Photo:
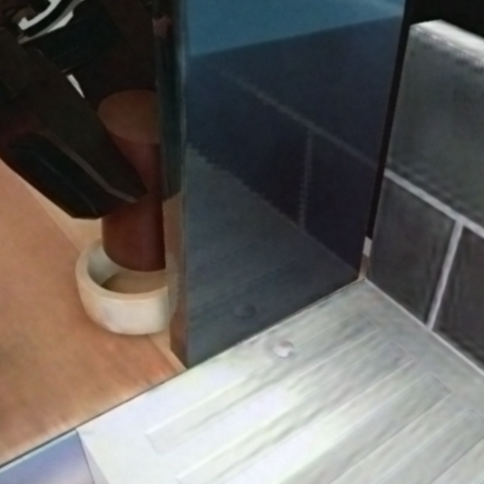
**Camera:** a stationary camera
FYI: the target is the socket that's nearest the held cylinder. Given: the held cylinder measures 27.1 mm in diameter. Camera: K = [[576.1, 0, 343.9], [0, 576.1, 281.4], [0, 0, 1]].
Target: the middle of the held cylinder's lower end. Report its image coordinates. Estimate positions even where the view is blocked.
(144, 243)
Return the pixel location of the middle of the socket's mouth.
(138, 261)
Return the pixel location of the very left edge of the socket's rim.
(87, 267)
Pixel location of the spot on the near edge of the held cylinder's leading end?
(148, 272)
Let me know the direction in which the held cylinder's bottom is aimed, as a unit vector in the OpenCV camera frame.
[-0.27, 0.67, 0.69]
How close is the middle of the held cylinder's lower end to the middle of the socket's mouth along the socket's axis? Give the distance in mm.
5.9 mm
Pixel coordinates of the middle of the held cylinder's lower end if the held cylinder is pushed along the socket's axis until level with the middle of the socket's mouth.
(146, 257)
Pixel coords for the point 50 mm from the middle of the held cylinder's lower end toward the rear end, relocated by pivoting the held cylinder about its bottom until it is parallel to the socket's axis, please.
(124, 105)
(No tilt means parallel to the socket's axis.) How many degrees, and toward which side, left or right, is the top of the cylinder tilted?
7 degrees, right
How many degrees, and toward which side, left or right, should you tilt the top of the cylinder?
7 degrees, left
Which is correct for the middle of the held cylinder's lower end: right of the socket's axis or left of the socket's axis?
right
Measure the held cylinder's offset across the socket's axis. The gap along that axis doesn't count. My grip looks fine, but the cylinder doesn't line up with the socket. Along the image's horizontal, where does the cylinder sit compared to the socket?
To the right of it.
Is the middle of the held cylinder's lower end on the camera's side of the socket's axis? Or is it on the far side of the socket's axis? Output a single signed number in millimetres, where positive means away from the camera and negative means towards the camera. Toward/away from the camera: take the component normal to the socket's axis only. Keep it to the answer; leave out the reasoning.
+1.7
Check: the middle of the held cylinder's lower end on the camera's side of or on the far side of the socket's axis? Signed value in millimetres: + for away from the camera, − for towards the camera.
+1.7
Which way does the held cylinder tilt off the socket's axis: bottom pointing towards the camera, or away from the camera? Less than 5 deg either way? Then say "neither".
away
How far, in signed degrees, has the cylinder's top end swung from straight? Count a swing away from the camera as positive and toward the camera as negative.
-8°
